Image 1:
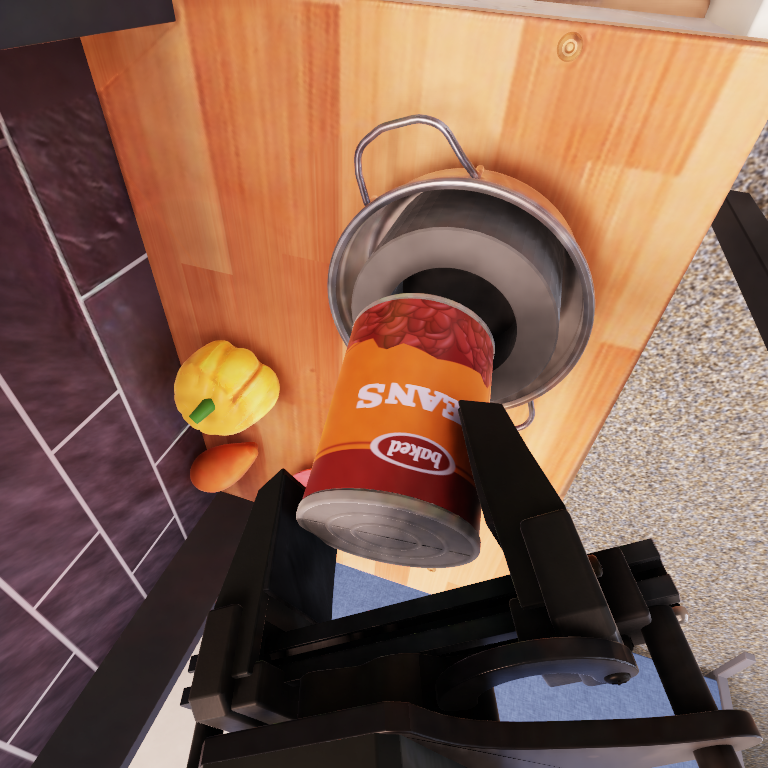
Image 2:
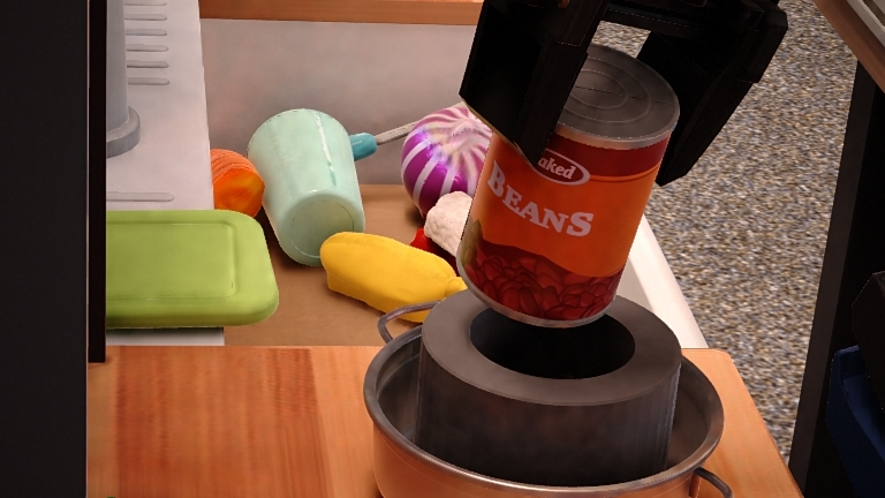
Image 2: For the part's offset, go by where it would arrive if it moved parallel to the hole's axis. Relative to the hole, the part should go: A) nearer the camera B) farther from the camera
A

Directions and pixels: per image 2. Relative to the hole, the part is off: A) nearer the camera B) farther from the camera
B

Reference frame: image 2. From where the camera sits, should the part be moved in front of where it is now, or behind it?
in front

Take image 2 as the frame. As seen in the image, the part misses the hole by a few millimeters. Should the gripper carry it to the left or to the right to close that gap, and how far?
To the right, 6 mm

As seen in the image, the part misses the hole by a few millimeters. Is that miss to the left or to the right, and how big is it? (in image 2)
To the left, 6 mm

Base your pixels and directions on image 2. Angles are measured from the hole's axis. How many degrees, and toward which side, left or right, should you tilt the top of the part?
10 degrees, left

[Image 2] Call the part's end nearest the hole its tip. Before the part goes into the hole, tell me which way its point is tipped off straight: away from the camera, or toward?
Away

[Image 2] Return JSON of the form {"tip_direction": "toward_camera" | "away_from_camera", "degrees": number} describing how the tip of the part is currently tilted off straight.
{"tip_direction": "away_from_camera", "degrees": 11}
